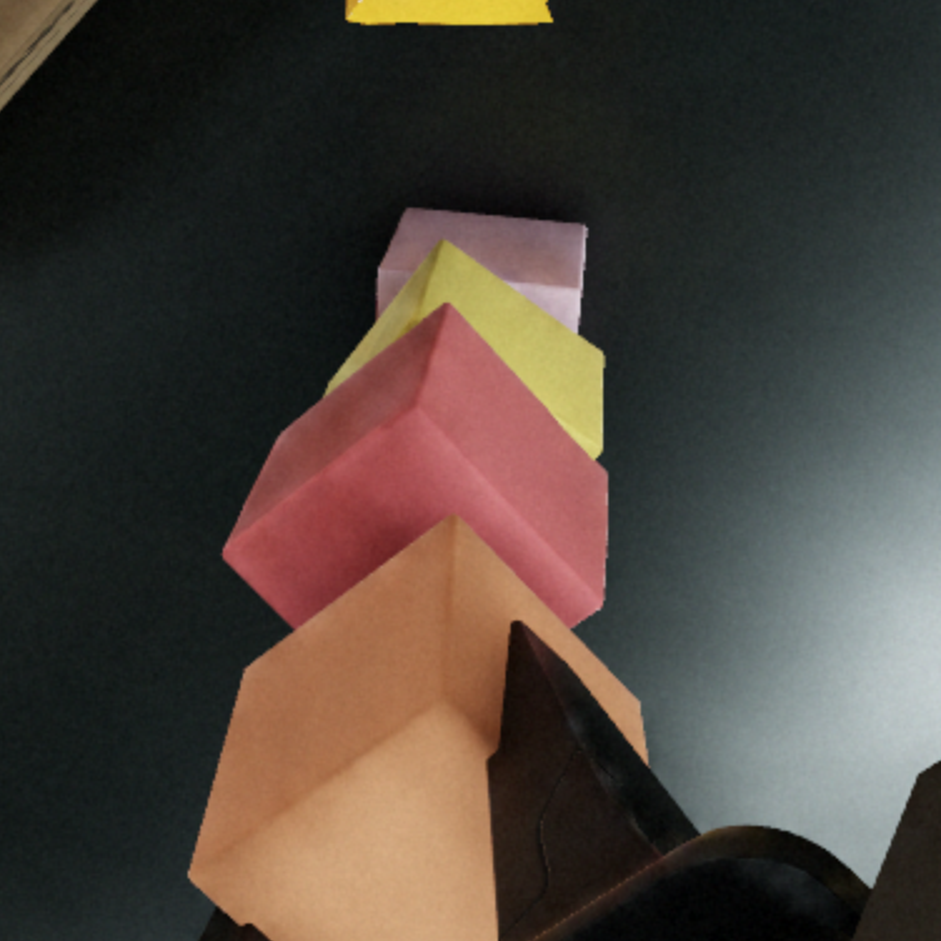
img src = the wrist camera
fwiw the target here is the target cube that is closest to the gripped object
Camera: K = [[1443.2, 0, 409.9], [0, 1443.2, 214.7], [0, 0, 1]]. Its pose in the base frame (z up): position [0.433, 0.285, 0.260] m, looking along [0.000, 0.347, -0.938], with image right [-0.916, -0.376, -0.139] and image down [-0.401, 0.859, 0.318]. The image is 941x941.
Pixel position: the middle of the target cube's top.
(408, 581)
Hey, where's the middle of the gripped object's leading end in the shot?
(441, 684)
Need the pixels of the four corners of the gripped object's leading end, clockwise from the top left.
(242, 667), (455, 507), (642, 700), (428, 845)
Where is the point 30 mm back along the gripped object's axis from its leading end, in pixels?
(429, 864)
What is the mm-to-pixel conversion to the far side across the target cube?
6.7
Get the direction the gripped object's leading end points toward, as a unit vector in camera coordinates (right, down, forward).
[0.06, -0.32, 0.95]
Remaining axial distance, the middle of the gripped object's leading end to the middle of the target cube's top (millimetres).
9 mm
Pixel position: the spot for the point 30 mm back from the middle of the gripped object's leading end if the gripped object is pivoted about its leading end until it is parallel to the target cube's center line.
(406, 863)
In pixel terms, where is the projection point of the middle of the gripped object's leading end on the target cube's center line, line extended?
(398, 622)
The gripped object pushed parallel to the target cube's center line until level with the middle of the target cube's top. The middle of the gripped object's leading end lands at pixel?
(449, 640)
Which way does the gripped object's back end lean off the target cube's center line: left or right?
right
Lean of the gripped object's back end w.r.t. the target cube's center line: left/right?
right
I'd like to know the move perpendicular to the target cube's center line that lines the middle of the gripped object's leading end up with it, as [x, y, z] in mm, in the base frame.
[8.1, -5.7, 0.0]
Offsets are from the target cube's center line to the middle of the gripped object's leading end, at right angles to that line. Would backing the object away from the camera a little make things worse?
Yes
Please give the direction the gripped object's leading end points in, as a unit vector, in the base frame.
[0.07, 0.03, -1.00]
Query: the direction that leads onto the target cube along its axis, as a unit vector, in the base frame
[0.00, 0.00, -1.00]
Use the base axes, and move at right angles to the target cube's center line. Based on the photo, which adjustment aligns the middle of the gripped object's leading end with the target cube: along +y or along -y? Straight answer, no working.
-y
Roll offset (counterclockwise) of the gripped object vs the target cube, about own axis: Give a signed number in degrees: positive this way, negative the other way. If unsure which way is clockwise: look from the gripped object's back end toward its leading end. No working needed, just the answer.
-0.8
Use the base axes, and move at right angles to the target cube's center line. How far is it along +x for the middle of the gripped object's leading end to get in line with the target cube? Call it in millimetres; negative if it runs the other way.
8
